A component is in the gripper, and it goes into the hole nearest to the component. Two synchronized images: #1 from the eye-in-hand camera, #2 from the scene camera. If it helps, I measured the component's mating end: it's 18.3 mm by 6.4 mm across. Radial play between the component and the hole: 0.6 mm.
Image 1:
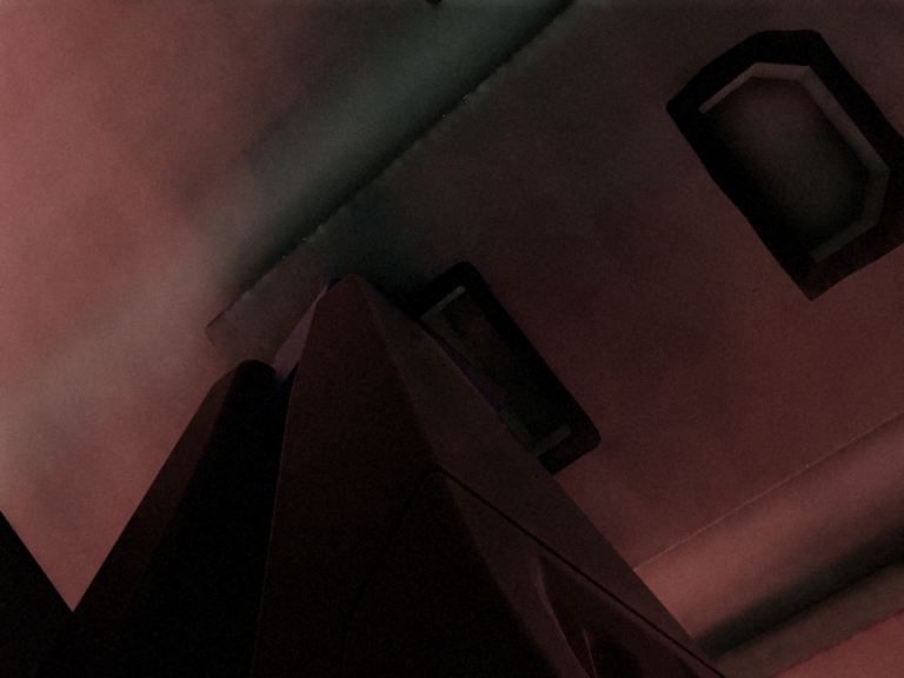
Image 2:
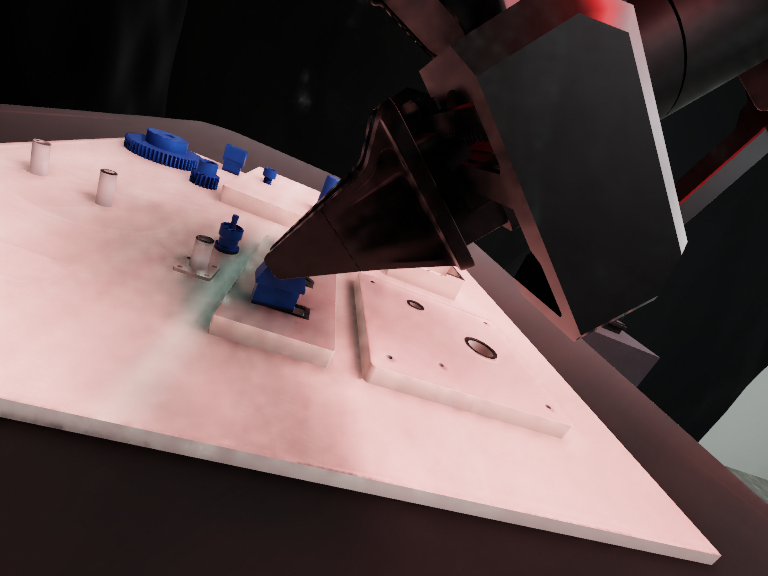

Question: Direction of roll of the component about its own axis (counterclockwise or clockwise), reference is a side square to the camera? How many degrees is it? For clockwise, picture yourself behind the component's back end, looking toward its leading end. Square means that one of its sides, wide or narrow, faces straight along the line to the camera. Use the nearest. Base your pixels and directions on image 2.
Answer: counterclockwise, 13°
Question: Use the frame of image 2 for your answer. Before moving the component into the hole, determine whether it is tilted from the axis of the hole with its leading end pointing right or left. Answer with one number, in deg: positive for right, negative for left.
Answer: -1
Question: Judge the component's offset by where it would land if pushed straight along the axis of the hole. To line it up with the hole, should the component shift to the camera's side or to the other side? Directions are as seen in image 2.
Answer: the other side
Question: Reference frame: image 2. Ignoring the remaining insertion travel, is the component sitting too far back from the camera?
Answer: No.
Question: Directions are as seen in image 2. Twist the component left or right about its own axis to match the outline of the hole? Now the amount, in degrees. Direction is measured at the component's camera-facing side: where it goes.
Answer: left, 13°
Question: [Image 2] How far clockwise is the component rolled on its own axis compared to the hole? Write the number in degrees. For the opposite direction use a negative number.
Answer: -13
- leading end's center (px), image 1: (427, 362)
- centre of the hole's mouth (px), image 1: (489, 378)
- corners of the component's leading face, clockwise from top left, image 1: (380, 284), (511, 397), (474, 441), (346, 329)
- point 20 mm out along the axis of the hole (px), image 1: (430, 429)
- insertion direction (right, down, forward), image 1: [0.29, -0.17, 0.94]
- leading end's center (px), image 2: (271, 304)
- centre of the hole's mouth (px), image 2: (283, 305)
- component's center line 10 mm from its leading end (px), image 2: (279, 284)
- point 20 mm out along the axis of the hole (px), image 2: (298, 267)
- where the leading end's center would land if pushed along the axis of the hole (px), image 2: (271, 306)
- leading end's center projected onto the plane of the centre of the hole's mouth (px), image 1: (430, 361)
